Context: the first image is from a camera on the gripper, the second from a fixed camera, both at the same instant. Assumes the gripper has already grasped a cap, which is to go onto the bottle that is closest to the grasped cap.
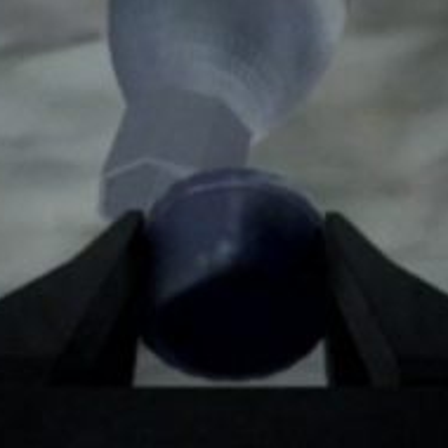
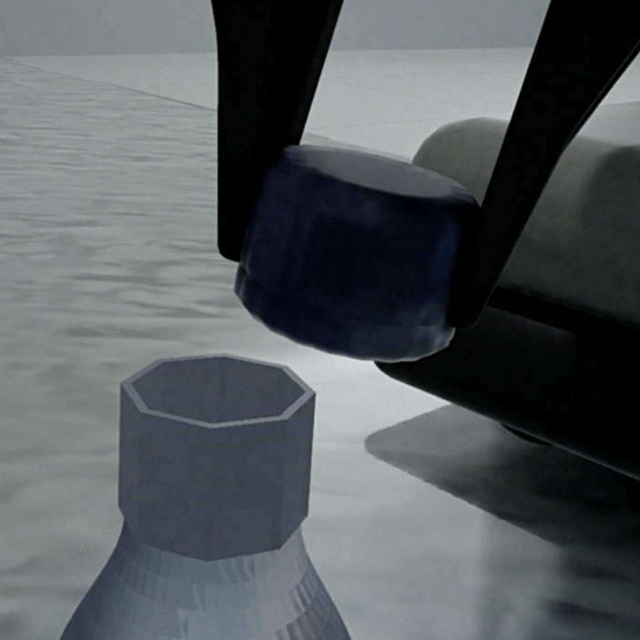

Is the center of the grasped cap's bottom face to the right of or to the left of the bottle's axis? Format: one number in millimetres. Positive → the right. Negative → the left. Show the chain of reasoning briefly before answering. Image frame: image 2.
Leading end at [340, 320], bottle at [218, 387]
Gap along the axis ≈ 9.9 mm
Pushed straight on, it lands at [336, 380]
Its miss has a component of 117.1 px to the right
Scale that way ≈ 6.48 px/mm
Offset = 117.1 / 6.48 = 18.1 mm
Answer: +18.1

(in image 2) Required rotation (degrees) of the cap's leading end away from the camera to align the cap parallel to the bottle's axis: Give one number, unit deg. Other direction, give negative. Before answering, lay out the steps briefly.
If it were straight, the cap would be seen about 71° from end-on
It's seen about 71° from end-on
Its rear end leans 71 - 71 = 0°
Answer: 0

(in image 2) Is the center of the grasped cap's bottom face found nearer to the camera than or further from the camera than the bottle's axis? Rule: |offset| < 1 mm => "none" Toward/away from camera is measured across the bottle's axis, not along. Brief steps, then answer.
Image 2: leading end at [340, 320], bottle at [218, 387]
Image 1: leading end at [234, 224], bottle at [164, 209]
Let g be the gap along the axis, d the offset away from image 2's camera, and s the offset to the right in image 2
s ≈ 18.1 mm
In image 2 it looks 10.8 mm out along the axis: 0.92 g + 0.38 d - 0.02 s = 10.8
In image 1 it looks -0.9 mm out along the axis: 0.77 g - 0.57 d - 0.3 s = -0.9
Solving: g = 9.9 mm, d = 5.4 mm
Answer: Further

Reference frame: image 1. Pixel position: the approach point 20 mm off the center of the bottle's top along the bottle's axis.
[139, 289]

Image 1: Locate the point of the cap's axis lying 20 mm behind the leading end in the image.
[231, 311]

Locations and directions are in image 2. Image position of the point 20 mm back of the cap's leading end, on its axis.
[370, 197]

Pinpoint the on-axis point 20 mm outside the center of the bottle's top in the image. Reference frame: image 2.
[223, 260]

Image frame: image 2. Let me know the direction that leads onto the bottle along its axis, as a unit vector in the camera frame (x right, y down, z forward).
[-0.06, 0.97, 0.24]

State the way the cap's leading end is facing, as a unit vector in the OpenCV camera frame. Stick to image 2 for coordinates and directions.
[-0.22, 0.94, 0.25]

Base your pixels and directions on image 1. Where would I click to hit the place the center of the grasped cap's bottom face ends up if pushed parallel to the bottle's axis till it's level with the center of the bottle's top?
[244, 186]
